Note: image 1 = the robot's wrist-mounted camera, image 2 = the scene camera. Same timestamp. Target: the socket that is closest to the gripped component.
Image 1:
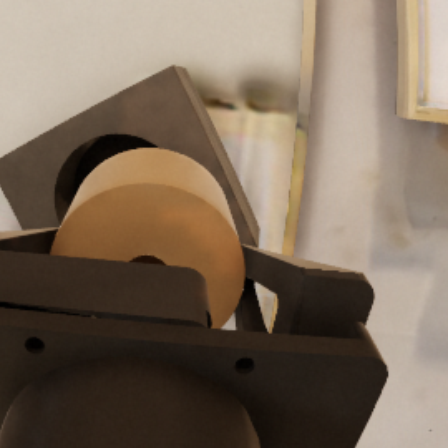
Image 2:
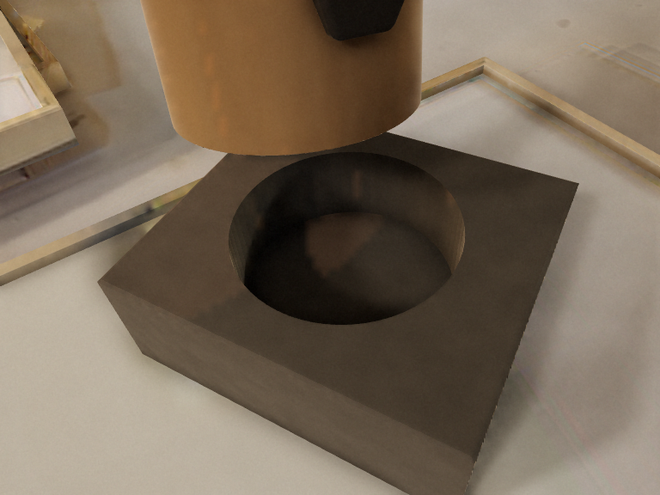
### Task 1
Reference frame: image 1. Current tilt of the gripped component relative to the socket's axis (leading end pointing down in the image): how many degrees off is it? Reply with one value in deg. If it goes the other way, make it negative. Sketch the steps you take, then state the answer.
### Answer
Leading end at (150, 225)
30 mm back along its center line: (148, 255)
If it were straight, that would be at (132, 246)
The difference has a component of 8.5 px down in the image
At about 2.53 px/mm, that's 8.5 / 2.53 = 3.4 mm
Its rear end leans asin(3.4 / 30) = 7° that way, so its leading end points up in the image
=> -7
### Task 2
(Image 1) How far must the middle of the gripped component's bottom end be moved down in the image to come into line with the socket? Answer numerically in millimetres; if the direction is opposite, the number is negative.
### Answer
-0.8
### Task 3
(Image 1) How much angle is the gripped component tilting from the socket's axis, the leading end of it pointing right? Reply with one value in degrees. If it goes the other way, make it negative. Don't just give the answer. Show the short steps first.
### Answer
Leading end at (150, 225)
30 mm back along its center line: (148, 255)
If it were straight, that would be at (132, 246)
The difference has a component of 15.0 px right
At about 2.61 px/mm, that's 15.0 / 2.61 = 5.7 mm
Its rear end leans asin(5.7 / 30) = 11° that way, so its leading end points left
=> -11
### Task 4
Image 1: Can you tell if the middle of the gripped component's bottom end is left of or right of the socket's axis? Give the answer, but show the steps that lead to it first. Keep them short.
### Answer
Leading end at (150, 225), socket at (119, 203)
Gap along the axis ≈ 30.4 mm
Pushed straight in, it lands at (163, 209)
Its miss has a component of 44.8 px right
Scale that way ≈ 2.0 px/mm
Offset = 44.8 / 2.0 = 22.4 mm
=> Right
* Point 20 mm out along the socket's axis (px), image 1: (107, 213)
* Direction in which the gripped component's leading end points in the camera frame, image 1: [0.12, -0.45, 0.89]
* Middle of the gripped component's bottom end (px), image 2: (296, 103)
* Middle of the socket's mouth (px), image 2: (345, 226)
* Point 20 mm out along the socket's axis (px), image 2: (341, 174)
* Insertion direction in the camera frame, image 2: [0.07, 0.66, 0.75]
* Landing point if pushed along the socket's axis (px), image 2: (307, 184)
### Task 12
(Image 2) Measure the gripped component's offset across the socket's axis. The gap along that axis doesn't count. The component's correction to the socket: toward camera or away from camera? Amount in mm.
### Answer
Toward camera, 19.9 mm.
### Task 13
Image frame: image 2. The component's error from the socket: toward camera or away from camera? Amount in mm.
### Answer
Away from camera, 19.9 mm.
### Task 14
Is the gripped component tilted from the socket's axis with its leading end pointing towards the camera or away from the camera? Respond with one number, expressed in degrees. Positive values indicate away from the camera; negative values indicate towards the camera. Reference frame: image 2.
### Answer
-13
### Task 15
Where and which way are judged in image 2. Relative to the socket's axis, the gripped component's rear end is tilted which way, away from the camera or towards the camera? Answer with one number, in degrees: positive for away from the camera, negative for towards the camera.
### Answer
13
